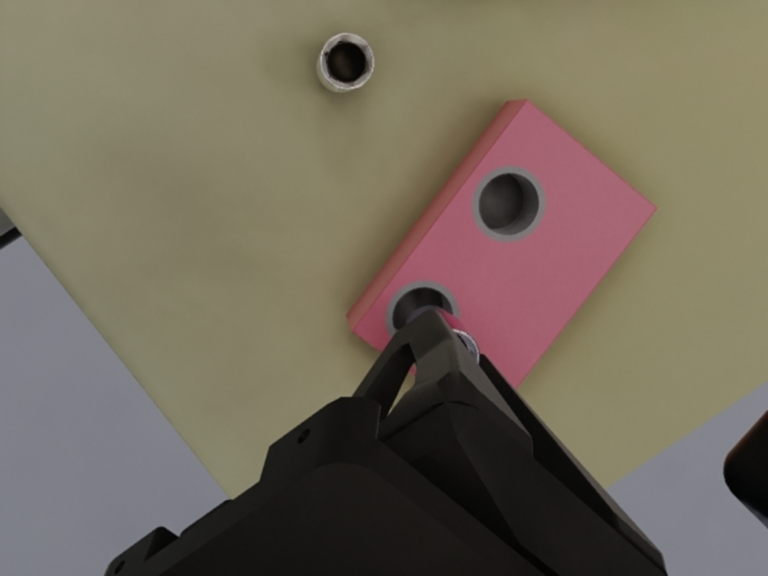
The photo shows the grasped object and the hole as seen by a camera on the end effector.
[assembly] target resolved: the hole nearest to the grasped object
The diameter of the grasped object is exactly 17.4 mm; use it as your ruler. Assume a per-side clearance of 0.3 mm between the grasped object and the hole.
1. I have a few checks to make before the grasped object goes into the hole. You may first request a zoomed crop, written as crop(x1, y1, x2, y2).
crop(360, 270, 500, 410)
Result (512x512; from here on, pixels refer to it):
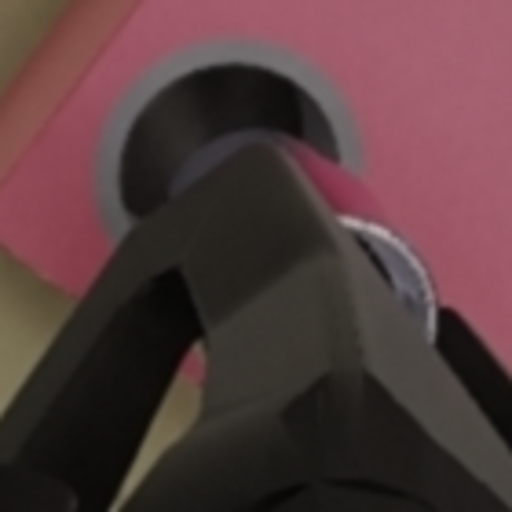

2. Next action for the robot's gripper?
Swing the grasped object's tail end 5° up in the image, pivoting on its leading end. Move the grasped object 1.2 mm left and 2.6 mm up in the image. Then guide it straight in.

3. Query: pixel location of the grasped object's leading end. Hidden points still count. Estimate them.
[250, 213]

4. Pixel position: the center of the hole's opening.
[230, 173]

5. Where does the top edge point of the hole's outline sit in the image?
[231, 63]

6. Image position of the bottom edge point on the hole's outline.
[228, 282]

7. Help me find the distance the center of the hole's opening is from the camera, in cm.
23.2 cm

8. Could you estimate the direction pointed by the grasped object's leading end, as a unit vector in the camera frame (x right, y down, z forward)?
[-0.15, -0.29, 0.95]

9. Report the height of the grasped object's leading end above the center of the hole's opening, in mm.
2.7 mm

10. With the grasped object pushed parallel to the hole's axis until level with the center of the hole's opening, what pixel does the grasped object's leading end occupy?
[244, 204]
